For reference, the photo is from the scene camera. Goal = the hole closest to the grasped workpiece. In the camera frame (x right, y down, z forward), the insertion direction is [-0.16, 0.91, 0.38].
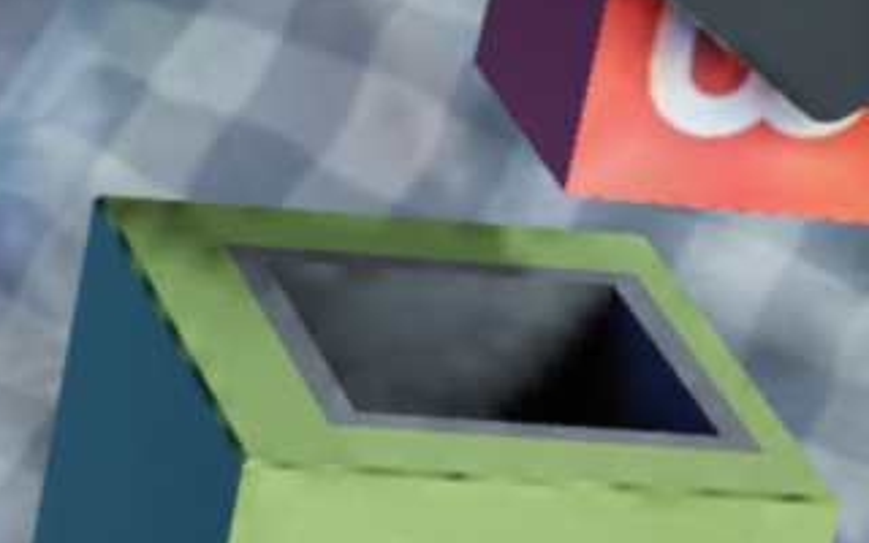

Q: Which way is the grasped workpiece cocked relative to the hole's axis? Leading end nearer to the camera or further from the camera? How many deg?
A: 0°
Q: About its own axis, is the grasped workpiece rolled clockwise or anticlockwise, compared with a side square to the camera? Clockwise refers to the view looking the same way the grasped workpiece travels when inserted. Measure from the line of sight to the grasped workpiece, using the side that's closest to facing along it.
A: Anticlockwise
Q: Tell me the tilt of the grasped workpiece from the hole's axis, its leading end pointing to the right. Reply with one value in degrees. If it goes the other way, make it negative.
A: -1
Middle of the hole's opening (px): (488, 346)
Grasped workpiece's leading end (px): (683, 144)
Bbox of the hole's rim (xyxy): [263, 259, 721, 436]
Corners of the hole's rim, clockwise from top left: (263, 259), (613, 284), (721, 436), (355, 412)
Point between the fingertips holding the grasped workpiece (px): (804, 21)
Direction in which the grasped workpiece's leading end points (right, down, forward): [-0.17, 0.91, 0.38]
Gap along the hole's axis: 21 mm
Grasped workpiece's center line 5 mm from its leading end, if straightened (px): (695, 89)
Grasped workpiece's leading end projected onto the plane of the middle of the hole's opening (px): (634, 373)
